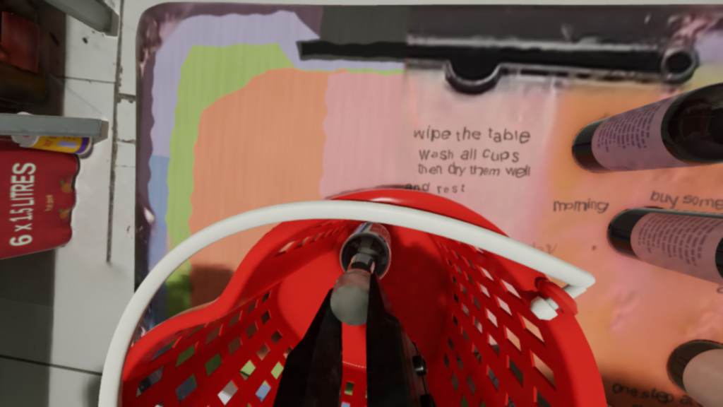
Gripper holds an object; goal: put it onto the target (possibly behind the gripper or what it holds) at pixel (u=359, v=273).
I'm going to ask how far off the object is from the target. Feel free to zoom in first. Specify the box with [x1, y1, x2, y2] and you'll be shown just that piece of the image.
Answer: [310, 230, 410, 330]
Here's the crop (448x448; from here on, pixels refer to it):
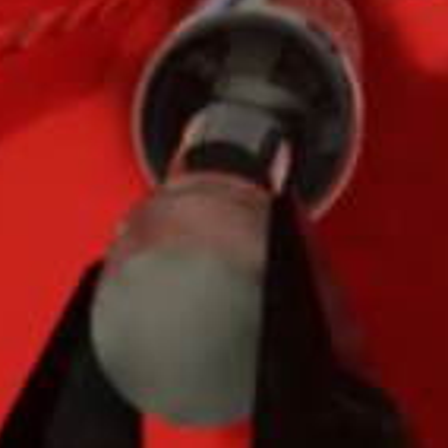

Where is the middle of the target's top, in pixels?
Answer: (219, 195)

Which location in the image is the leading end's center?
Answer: (215, 256)

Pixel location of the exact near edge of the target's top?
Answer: (237, 142)

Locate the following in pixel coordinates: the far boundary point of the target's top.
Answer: (202, 248)

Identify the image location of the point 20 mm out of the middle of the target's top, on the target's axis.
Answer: (193, 270)

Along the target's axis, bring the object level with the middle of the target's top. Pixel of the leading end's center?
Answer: (227, 217)

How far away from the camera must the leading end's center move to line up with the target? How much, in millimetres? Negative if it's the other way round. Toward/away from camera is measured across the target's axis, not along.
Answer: -2.2

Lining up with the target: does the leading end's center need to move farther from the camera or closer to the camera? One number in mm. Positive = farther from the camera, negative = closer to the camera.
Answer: -2.2

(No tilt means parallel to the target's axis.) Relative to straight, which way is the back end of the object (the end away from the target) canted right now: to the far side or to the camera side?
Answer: Far side

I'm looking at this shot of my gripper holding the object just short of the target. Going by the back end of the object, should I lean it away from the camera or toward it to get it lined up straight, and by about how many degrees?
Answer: Toward the camera, 6°

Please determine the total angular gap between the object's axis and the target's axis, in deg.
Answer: 6°
